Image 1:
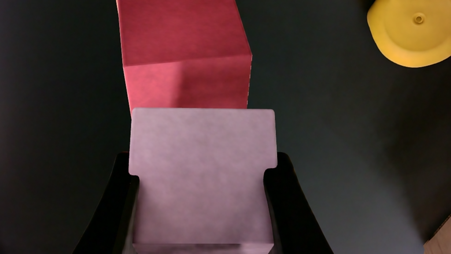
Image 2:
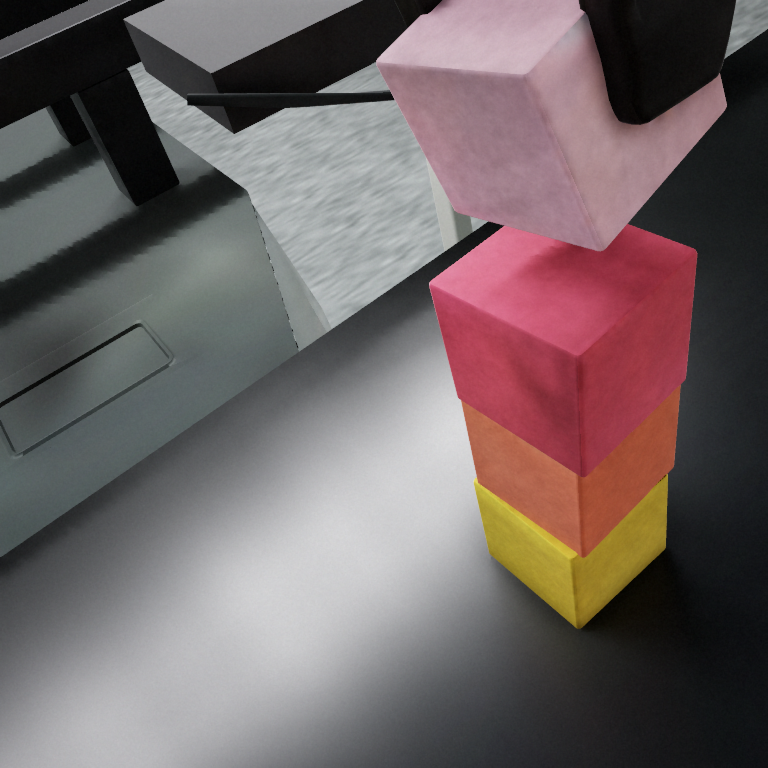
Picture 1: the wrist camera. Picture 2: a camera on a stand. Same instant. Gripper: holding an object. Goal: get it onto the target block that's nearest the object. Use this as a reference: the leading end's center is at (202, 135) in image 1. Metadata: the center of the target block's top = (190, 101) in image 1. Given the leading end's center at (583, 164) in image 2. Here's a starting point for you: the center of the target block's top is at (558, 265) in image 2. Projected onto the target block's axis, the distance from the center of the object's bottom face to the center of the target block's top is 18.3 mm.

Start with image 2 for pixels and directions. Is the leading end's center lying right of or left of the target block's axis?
Right
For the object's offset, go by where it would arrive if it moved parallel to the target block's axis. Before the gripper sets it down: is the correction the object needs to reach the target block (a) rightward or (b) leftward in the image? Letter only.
b
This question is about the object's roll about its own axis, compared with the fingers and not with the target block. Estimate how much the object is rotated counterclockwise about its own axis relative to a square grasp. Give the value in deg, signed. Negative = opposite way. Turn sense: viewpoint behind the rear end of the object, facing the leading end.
-1
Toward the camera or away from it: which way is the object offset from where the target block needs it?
Away
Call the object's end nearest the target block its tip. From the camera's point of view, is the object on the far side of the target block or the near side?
The far side
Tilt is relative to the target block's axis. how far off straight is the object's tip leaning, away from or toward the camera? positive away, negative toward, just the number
+5°
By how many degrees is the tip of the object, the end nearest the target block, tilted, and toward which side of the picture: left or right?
15° to the right
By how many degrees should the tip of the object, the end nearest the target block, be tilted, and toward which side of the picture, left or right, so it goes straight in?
15° to the left
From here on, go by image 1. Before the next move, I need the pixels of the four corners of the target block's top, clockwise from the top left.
(122, 66), (254, 53), (245, 130), (135, 143)
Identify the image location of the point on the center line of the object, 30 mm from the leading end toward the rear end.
(201, 245)
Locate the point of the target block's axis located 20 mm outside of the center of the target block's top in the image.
(199, 155)
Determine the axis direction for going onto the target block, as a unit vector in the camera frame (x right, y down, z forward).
[-0.17, -0.78, 0.60]
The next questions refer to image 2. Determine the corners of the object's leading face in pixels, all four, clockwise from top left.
(568, 90), (730, 106), (602, 256), (454, 214)
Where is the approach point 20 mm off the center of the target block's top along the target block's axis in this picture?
(551, 173)
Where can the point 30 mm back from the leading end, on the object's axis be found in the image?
(522, 11)
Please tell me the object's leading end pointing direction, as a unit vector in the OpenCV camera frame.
[0.47, 0.59, 0.66]
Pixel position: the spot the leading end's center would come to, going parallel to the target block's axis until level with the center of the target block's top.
(587, 247)
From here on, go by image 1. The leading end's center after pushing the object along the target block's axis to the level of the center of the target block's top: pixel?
(193, 86)
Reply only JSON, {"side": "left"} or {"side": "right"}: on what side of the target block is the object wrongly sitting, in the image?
{"side": "right"}
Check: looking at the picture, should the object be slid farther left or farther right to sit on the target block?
Farther left
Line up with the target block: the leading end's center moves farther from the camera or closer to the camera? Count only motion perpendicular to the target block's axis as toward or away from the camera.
Farther
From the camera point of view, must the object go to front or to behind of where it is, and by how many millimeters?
To behind, 6.9 mm
